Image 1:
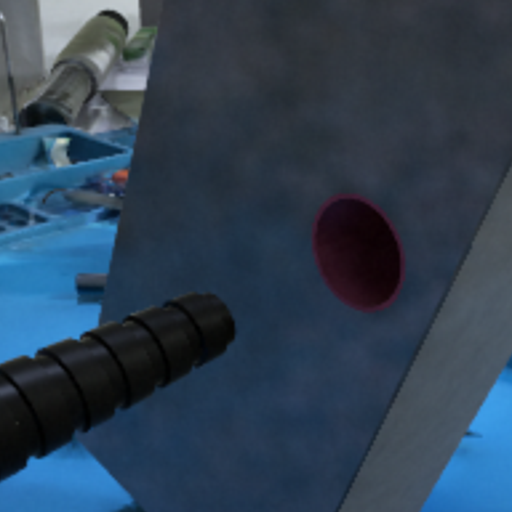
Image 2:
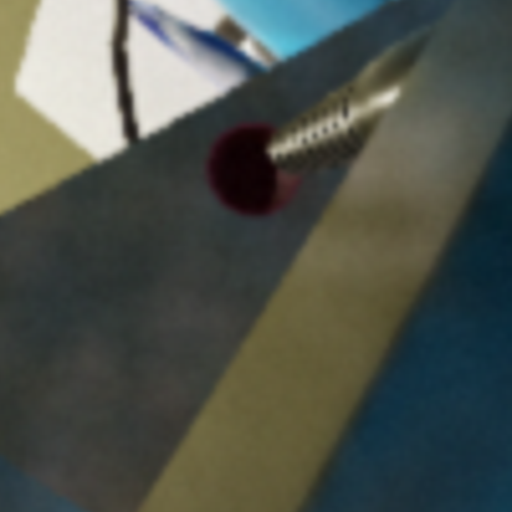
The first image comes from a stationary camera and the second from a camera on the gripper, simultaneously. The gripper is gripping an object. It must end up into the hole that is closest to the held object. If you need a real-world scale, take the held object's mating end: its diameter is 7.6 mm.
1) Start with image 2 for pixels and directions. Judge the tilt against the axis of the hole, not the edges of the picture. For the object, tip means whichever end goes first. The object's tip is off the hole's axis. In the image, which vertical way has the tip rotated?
Down
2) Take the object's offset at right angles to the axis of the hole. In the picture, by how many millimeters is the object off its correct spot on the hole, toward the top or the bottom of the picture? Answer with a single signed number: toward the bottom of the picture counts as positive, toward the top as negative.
-1 mm
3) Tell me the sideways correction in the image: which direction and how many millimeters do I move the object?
Left, 1 mm
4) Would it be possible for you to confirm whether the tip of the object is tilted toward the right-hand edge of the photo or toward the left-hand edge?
It is tilted toward the left-hand edge.
